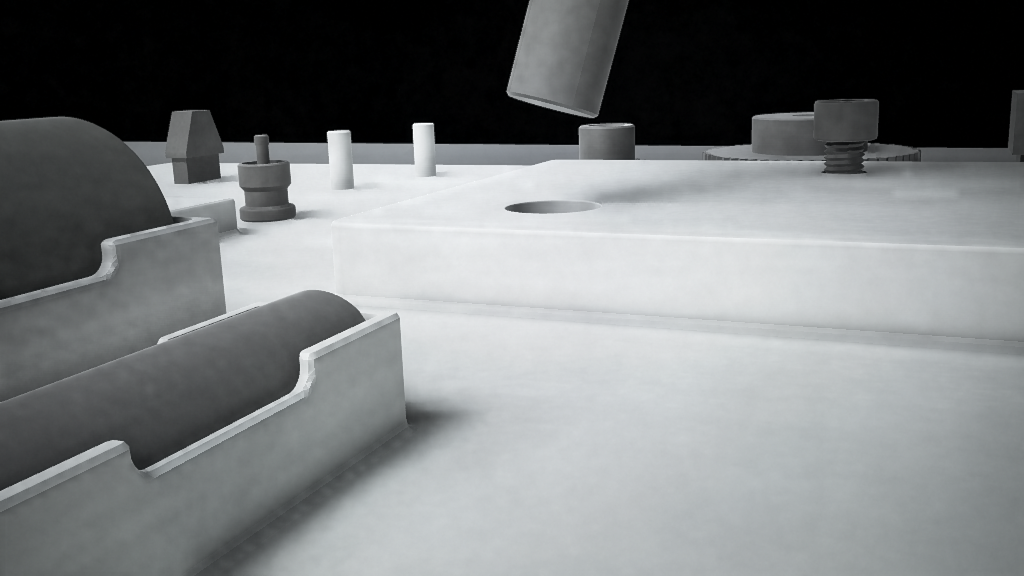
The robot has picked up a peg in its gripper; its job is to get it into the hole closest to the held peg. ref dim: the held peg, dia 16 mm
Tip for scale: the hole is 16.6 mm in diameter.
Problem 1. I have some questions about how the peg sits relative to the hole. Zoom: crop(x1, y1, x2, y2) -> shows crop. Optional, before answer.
crop(430, 0, 730, 300)
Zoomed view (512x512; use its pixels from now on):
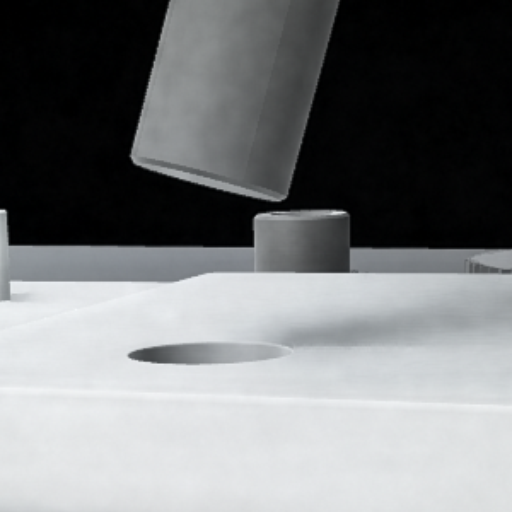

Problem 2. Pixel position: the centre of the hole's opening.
(210, 351)

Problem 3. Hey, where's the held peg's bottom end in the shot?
(207, 182)

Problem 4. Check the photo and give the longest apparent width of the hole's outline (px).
163

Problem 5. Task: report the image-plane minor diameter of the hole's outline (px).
23

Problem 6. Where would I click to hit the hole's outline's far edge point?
(210, 340)

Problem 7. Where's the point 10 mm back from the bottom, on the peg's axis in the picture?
(233, 82)

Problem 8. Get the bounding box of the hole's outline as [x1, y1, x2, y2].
[129, 340, 292, 364]

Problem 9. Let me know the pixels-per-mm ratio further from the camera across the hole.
1.4

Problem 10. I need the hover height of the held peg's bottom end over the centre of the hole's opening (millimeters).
17

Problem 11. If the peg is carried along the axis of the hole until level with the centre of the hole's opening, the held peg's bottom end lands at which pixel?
(211, 355)

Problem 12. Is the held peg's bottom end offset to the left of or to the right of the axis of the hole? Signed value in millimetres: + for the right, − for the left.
0

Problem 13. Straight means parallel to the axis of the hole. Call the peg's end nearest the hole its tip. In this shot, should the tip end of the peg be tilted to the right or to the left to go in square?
It should be tilted to the right.

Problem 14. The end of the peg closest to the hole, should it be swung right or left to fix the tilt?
It should be swung right.

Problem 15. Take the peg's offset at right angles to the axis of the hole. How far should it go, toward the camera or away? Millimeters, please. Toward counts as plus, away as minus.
-2 mm

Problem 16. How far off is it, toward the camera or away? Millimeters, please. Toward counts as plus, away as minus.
+2 mm

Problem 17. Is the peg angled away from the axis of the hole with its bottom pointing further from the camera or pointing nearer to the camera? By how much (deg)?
5.4 degrees nearer

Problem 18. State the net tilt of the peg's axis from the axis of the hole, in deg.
17.2
